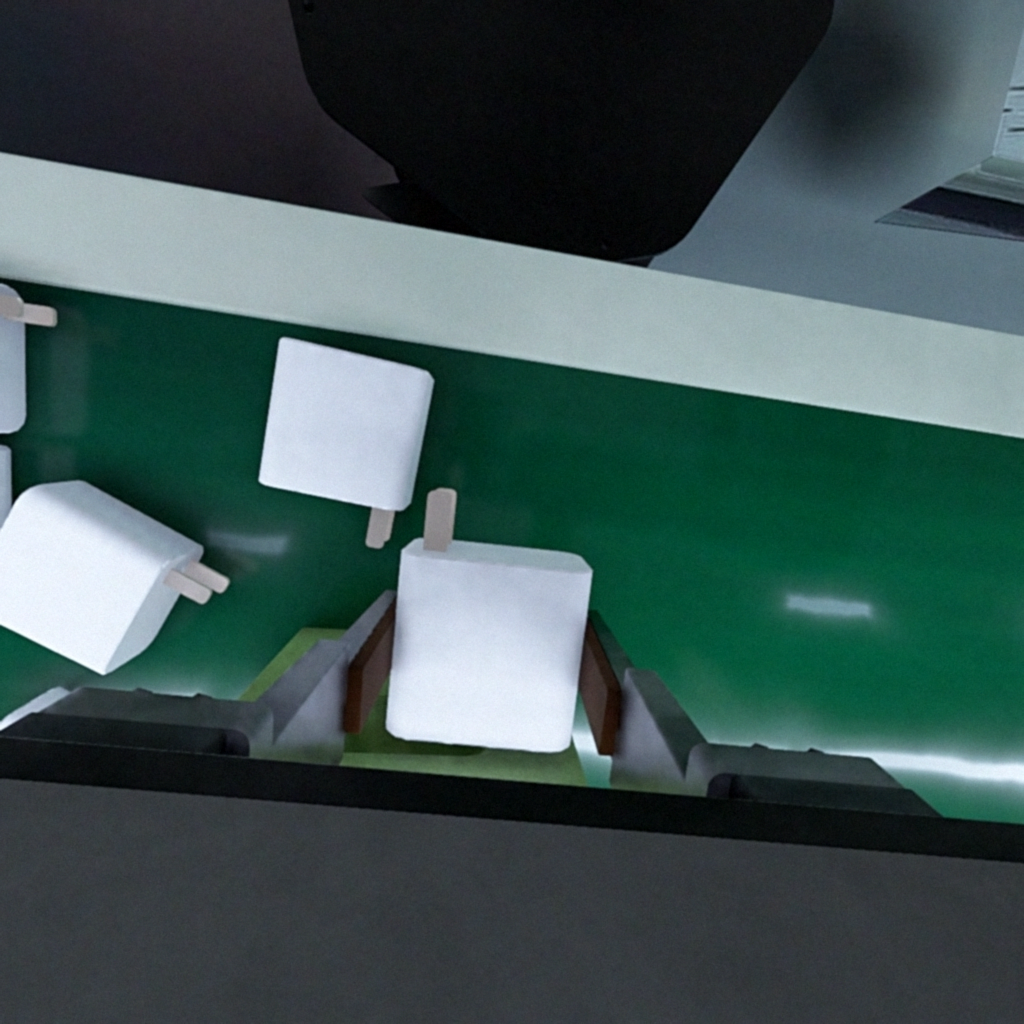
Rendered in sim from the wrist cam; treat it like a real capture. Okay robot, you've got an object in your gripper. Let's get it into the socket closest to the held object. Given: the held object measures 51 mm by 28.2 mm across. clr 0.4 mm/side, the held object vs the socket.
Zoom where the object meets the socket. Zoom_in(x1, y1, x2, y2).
zoom_in(140, 340, 770, 970)
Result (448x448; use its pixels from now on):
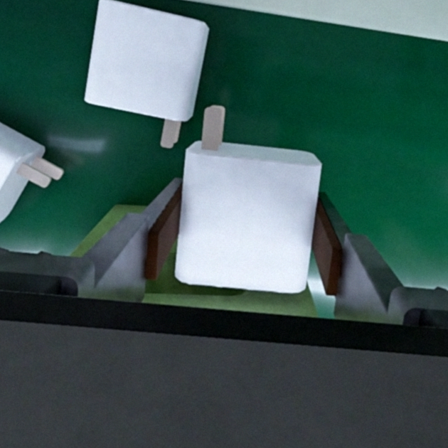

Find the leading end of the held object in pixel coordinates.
[241, 270]

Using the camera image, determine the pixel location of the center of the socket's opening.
[185, 271]

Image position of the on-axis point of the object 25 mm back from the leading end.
[248, 211]

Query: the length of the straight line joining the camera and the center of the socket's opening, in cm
15.8 cm

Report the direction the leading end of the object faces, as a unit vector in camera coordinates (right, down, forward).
[-0.11, 0.99, 0.09]

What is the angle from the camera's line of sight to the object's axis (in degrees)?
61

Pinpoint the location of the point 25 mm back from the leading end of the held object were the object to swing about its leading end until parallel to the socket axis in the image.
[246, 212]

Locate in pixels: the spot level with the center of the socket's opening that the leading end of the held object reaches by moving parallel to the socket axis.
[241, 277]

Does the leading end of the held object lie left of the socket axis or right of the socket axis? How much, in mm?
23 mm right

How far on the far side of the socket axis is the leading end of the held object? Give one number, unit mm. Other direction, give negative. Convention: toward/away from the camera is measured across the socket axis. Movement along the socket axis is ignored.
-3

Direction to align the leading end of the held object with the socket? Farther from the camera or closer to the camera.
farther

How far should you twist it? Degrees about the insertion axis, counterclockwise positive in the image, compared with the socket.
+3

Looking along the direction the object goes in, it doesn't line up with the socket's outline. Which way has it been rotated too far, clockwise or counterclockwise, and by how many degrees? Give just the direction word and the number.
clockwise 3

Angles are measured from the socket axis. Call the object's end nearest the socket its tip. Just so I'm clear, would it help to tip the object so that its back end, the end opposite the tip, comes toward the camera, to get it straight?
Yes

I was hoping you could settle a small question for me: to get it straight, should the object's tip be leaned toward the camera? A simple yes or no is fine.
No

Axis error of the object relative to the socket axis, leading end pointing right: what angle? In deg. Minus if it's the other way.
-2

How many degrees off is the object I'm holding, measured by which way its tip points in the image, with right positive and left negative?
-2°
